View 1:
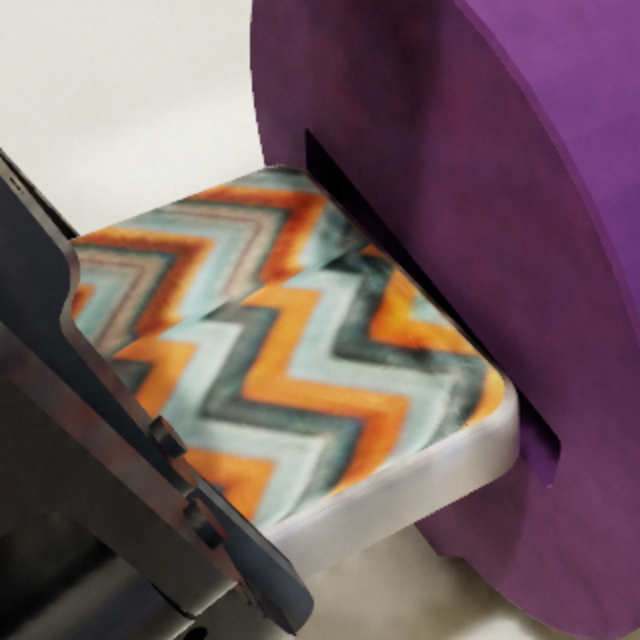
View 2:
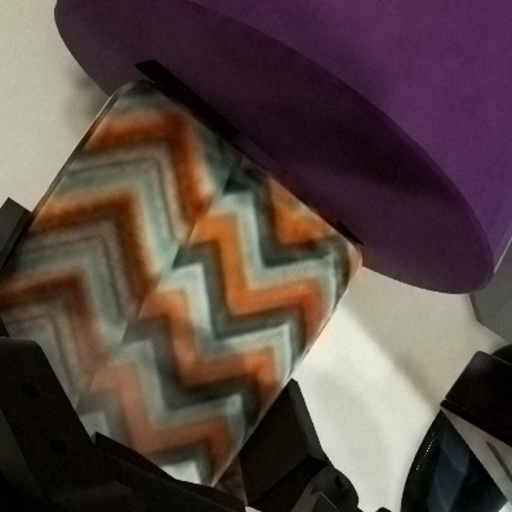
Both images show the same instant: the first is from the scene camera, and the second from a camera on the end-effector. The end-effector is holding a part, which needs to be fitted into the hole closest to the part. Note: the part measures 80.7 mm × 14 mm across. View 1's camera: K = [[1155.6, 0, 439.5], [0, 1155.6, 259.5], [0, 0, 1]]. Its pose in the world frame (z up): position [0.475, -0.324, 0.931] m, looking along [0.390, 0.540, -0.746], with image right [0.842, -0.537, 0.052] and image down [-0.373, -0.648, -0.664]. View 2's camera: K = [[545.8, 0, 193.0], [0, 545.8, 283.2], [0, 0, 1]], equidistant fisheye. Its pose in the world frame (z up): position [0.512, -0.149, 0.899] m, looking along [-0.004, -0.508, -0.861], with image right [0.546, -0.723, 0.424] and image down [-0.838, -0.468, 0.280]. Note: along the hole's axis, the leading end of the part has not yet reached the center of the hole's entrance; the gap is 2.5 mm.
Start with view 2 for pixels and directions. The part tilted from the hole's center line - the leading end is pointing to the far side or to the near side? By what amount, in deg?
0°
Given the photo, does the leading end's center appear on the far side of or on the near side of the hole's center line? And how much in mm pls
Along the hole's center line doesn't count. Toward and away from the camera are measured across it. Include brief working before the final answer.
View 2: leading end at [256, 166], hole at [260, 160]
View 1: leading end at [402, 290], hole at [417, 294]
Let g be the gap along the axis, d the offset away from view 2's camera, and s the offset to the right in view 2
s ≈ -0.1 mm
In view 2 it looks 2.0 mm out along the axis: 0.97 g + 0.25 d = 2.0
In view 1 it looks -1.7 mm across the axis (down is positive): 0.9 d + 0.44 s = -1.7
Solving: g = 2.5 mm, d = -1.8 mm
Answer: 1.8 mm to the near side
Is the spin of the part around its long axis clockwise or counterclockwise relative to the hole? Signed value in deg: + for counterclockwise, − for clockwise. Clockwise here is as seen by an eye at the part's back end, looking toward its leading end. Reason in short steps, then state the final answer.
Across its leading end, its midline runs from [139, 78] to [353, 246]
Matched to the hole, that would run from [147, 74] to [339, 241]
So it's rolled about 11° counterclockwise
Answer: 11
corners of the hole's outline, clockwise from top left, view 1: [304, 124], [563, 442], [550, 494], [307, 181]
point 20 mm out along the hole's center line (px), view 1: [315, 340]
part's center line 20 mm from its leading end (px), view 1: [298, 335]
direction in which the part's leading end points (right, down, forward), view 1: [0.85, -0.37, 0.38]
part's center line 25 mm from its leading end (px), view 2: [202, 246]
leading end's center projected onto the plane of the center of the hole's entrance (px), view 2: [261, 158]
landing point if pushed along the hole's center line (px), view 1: [414, 284]
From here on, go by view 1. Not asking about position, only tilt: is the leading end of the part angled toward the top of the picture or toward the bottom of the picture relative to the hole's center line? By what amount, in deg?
0°
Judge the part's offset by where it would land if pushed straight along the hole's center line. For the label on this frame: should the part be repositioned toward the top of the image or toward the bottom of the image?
Bottom
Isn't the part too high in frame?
Yes
